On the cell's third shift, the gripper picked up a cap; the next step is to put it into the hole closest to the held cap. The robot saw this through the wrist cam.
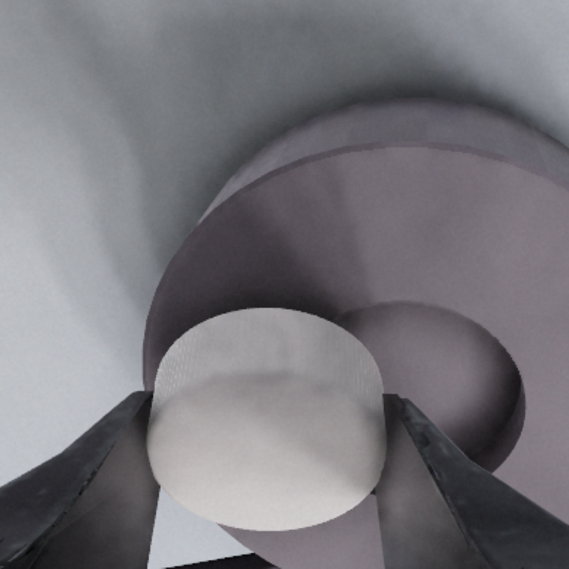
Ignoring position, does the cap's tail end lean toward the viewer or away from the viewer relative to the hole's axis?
Away

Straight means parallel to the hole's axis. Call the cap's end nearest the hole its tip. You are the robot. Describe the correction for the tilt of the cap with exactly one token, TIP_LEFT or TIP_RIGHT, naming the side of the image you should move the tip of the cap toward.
TIP_RIGHT

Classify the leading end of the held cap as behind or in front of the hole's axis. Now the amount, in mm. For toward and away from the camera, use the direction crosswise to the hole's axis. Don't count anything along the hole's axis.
In front, 2.0 mm
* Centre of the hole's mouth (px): x=403, y=406
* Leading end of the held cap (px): x=269, y=394
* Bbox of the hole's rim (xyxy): [286, 301, 525, 499]
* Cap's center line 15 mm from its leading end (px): x=266, y=456
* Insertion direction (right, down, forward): [0.15, -0.42, 0.89]
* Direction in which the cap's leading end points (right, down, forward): [0.00, -0.60, 0.80]
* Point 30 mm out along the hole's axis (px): x=396, y=511
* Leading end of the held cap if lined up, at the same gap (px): x=401, y=431
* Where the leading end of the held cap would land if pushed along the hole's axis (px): x=277, y=371
